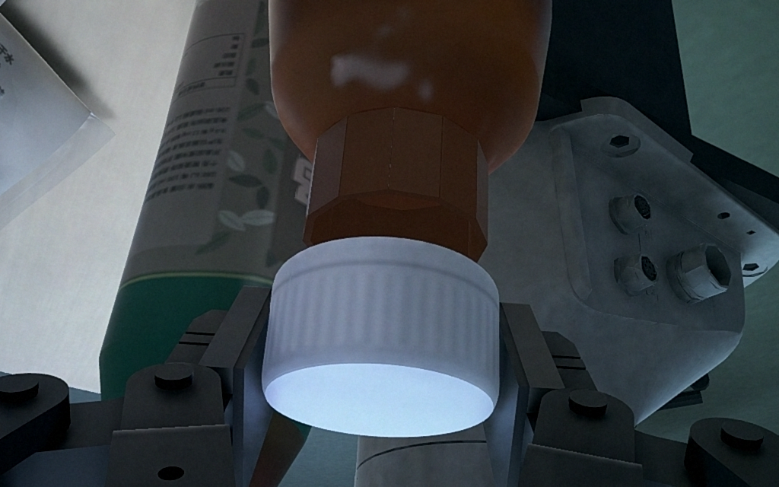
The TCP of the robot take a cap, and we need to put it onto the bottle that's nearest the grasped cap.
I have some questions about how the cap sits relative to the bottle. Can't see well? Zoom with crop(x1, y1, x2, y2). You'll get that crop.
crop(210, 90, 580, 460)
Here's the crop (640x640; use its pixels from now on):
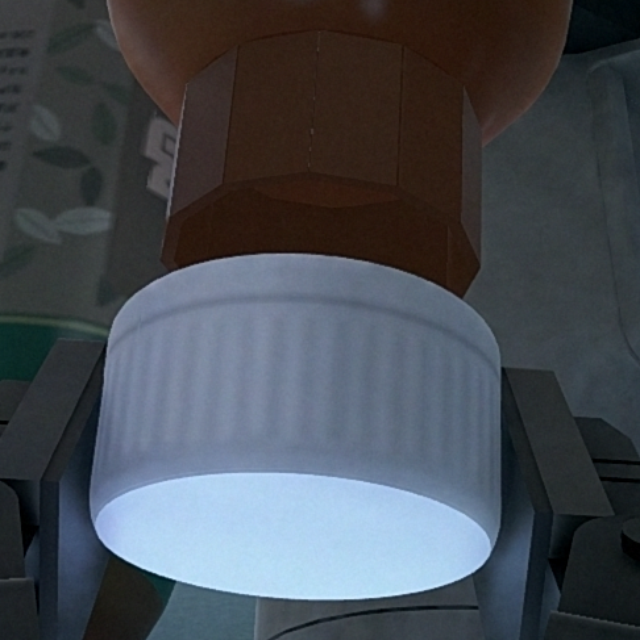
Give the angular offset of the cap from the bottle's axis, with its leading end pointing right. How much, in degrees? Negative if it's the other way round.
-1
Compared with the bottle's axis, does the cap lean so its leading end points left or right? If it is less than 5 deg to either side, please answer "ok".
ok
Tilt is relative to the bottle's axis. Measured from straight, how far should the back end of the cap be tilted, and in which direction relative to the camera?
2°, toward the camera
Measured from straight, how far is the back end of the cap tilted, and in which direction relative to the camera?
2°, away from the camera
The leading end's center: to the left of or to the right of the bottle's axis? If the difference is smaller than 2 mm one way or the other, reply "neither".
neither
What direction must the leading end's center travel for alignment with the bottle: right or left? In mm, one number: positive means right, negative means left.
0.8
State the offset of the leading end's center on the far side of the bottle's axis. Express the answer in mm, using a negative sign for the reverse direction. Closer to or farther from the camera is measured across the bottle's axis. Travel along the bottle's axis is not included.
-0.2
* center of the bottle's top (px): (318, 263)
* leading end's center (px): (305, 342)
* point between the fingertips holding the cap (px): (298, 460)
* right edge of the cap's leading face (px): (497, 354)
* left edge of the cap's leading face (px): (112, 330)
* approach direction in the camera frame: [0.06, -0.85, 0.52]
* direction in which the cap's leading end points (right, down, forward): [0.05, -0.88, 0.48]
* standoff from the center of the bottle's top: 9.4 mm
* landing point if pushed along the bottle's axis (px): (311, 262)
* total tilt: 3 deg
